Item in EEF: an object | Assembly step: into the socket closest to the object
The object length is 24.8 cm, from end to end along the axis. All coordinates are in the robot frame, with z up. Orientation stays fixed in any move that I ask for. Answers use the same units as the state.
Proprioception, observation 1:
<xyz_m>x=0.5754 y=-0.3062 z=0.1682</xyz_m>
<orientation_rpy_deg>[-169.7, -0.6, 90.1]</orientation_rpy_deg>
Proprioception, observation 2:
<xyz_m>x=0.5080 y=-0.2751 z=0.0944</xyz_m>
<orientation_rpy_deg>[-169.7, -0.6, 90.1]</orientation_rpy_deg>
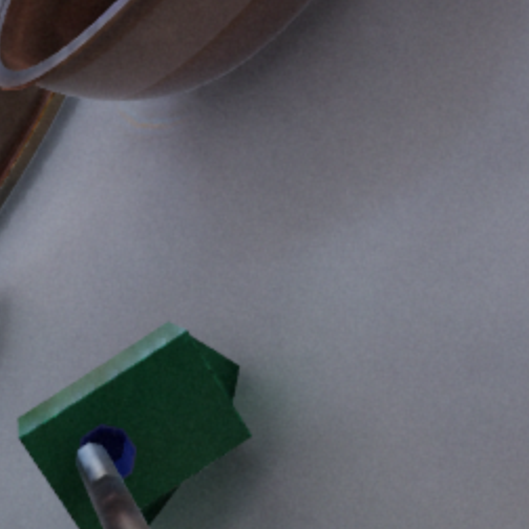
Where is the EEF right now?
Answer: x=0.5080 y=-0.2751 z=0.0944
